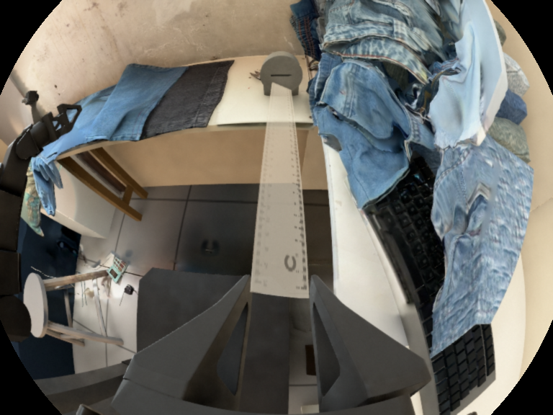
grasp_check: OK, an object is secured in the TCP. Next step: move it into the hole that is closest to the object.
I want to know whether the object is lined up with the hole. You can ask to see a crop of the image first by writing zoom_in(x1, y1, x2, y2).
zoom_in(230, 40, 330, 140)
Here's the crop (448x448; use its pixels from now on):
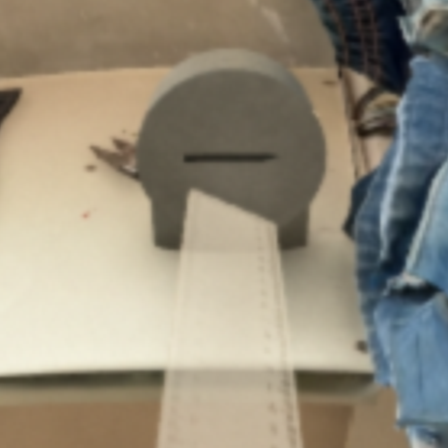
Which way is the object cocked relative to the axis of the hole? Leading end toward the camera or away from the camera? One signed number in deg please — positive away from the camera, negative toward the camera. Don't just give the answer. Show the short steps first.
If it were straight, the object would be seen about 19° from end-on
It's seen about 18° from end-on
Its rear end leans 19 - 18 = 1° toward the camera, so its leading end points away from the camera
Final answer: 1
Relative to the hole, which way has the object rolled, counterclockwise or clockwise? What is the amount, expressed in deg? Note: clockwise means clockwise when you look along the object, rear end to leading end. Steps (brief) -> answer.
Across its leading end, its midline runs from (190,190) to (273,225)
Matched to the hole, that would run from (186,208) to (278,208)
So it's rolled about 25° clockwise
Final answer: clockwise, 25°
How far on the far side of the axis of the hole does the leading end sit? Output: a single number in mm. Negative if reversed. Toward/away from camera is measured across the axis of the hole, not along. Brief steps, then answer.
Leading end at (232,207), hole at (231,157)
Gap along the axis ≈ 4.8 mm
Pushed straight in, it lands at (232,204)
Its miss has a component of 46.3 px away from the camera
Scale that way ≈ 2.49 px/mm
Offset = 46.3 / 2.49 = 18.6 mm
Final answer: 18.6
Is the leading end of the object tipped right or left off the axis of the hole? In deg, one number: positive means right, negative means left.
0
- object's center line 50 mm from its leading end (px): (232,254)
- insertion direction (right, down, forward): [0.01, -0.79, 0.61]
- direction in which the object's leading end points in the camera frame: [0.02, -0.78, 0.62]
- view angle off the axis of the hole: 16°
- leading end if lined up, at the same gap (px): (231,161)
